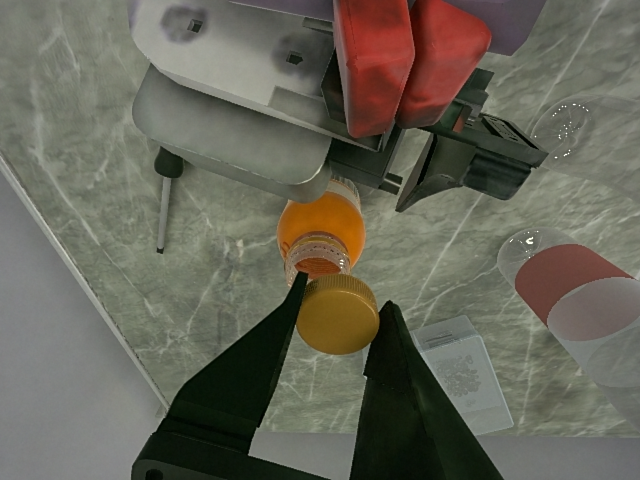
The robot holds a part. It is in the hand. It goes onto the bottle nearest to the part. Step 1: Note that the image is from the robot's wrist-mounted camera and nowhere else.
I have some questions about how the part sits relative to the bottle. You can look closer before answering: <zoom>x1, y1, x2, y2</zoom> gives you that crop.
<zoom>250, 180, 440, 370</zoom>
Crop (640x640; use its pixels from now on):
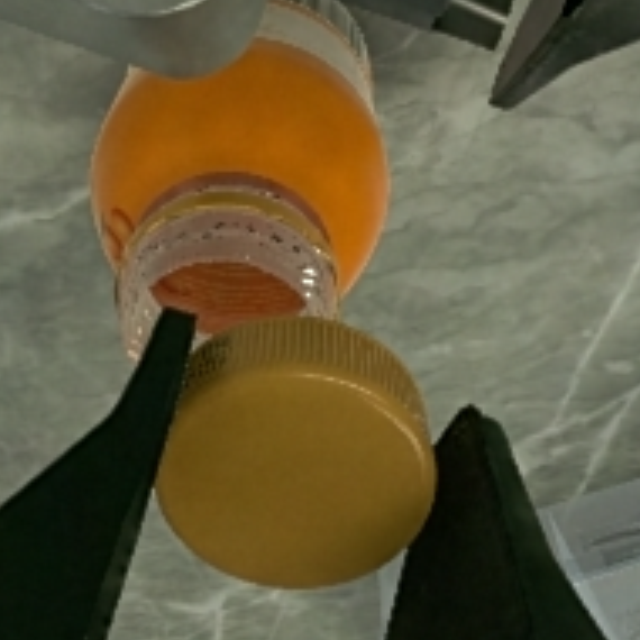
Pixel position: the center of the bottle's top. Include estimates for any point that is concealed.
(223, 338)
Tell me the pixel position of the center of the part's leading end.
(293, 430)
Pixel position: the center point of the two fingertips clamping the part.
(292, 426)
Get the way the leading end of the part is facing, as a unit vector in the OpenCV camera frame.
[0.07, -0.40, 0.91]
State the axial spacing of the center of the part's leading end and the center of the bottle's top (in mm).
18.2 mm
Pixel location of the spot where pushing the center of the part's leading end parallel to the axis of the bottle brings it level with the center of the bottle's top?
(293, 352)
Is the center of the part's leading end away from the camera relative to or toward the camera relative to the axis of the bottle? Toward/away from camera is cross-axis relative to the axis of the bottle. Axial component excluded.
away
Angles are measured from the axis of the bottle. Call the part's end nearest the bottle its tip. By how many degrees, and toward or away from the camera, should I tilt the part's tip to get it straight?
7 degrees, toward the camera.
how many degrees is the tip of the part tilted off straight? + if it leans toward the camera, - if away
-7°
